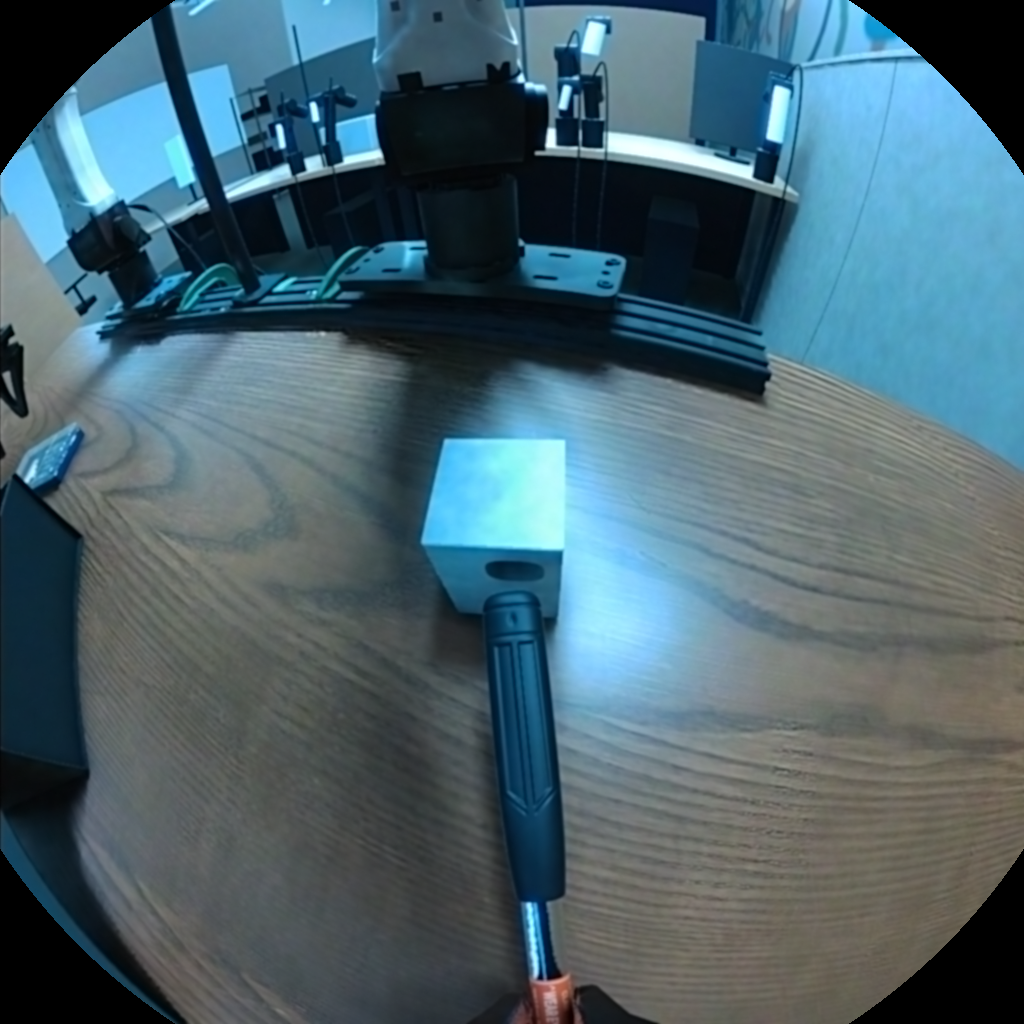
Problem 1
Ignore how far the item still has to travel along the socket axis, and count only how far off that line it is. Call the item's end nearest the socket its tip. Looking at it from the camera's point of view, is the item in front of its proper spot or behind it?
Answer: front
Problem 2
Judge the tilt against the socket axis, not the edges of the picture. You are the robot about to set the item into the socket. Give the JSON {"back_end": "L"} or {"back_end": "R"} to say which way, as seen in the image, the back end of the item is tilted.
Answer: {"back_end": "R"}
